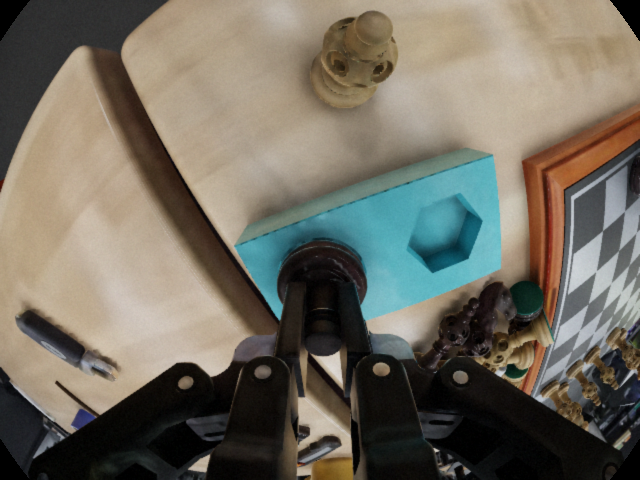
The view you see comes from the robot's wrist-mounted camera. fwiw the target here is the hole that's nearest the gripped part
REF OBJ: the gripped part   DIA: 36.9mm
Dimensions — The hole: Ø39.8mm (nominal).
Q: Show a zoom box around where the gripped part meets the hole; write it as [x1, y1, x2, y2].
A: [230, 200, 420, 390]
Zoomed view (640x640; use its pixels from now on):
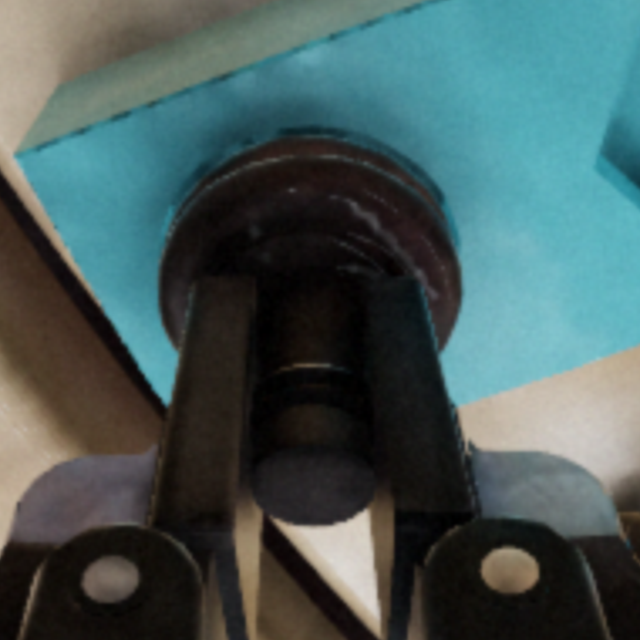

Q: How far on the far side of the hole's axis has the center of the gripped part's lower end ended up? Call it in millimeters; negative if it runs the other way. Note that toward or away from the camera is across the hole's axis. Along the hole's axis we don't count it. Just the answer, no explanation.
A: -2.5

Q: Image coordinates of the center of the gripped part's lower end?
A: (309, 260)

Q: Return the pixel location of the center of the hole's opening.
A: (309, 266)

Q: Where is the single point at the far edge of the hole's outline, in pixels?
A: (312, 381)

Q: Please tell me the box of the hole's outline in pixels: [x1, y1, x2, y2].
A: [159, 127, 460, 381]

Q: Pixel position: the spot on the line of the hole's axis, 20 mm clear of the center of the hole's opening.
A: (311, 365)

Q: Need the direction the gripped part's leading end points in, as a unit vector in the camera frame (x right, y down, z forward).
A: [0.00, -0.43, 0.90]

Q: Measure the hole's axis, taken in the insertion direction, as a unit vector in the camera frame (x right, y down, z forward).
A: [-0.01, -0.43, 0.90]

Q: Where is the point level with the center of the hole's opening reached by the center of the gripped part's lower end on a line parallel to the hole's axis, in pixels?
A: (309, 250)
